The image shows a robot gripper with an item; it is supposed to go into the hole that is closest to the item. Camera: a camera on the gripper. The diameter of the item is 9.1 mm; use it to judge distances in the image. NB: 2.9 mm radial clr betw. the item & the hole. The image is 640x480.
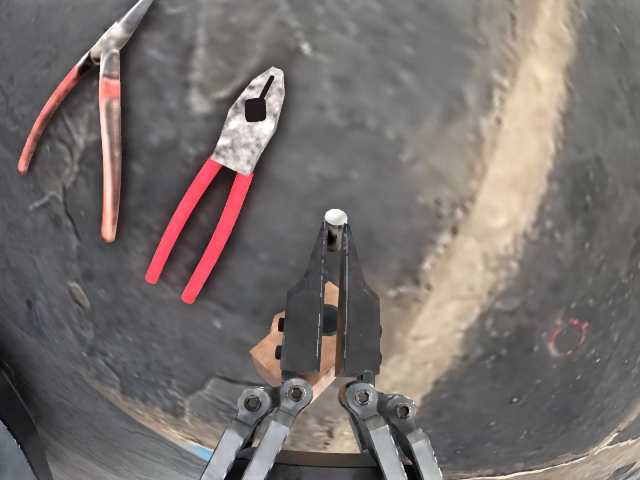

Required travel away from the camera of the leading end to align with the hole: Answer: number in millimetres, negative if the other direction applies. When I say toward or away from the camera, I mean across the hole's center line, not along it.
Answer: -20.5
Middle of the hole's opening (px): [327, 319]
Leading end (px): [332, 244]
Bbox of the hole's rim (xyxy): [312, 307, 341, 333]
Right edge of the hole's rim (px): [342, 321]
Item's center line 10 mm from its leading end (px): [334, 229]
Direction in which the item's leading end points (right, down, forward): [-0.05, 0.63, 0.78]
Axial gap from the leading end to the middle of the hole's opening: 33.1 mm
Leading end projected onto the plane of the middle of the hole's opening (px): [327, 285]
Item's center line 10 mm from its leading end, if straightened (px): [334, 228]
